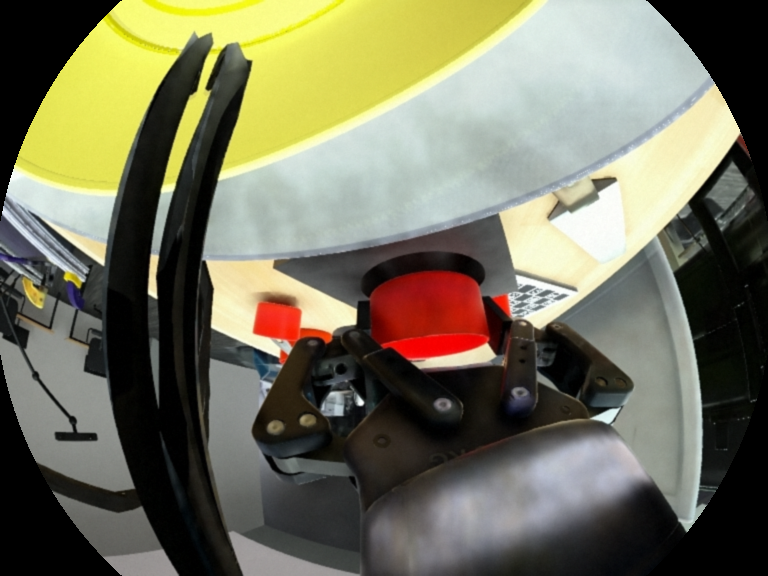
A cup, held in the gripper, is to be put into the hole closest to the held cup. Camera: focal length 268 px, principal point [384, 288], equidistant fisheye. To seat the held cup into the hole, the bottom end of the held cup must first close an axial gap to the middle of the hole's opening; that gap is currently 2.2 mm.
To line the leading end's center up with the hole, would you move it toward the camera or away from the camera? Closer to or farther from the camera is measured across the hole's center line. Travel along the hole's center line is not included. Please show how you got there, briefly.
Leading end at [424, 294], hole at [423, 285]
Gap along the axis ≈ 2.2 mm
Pushed straight in, it lands at [423, 291]
Its miss has a component of 6.3 px away from the camera
Scale that way ≈ 0.65 px/mm
Offset = 6.3 / 0.65 = 9.7 mm
So: Toward
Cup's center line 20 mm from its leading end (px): [427, 324]
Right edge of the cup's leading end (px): [476, 288]
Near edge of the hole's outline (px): [419, 252]
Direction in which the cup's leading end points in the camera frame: [-0.05, -0.91, 0.41]
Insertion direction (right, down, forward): [-0.04, -0.91, 0.42]
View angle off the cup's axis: 68 degrees
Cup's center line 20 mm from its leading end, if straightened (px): [427, 324]
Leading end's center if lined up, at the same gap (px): [423, 288]
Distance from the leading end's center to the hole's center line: 9.7 mm
